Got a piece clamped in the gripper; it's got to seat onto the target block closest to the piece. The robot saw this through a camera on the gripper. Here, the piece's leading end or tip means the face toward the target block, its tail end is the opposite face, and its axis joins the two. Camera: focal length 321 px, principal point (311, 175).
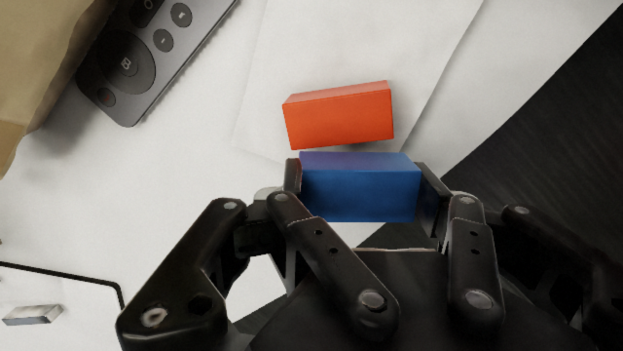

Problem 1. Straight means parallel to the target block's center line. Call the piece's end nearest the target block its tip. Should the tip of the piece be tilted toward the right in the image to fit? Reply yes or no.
yes

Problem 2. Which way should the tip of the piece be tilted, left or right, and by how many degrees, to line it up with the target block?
Right, 9 degrees

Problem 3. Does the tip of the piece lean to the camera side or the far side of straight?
It leans to the far side, by 5°.

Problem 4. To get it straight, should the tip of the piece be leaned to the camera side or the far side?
Lean it 5° to the camera side.

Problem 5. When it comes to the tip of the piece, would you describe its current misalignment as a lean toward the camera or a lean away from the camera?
Away

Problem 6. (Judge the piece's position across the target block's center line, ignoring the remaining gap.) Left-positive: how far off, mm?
-10.5 mm

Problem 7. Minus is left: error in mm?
10.5 mm

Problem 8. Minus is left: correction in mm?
-10.5 mm

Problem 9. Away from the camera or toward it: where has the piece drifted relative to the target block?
Away from it

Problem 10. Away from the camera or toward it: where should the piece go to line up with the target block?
Toward it

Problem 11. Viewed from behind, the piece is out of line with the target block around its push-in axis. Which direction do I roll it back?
Counterclockwise

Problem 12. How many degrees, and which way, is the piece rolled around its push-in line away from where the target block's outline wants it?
11° clockwise.

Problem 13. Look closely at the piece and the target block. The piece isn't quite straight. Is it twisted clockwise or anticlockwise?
clockwise
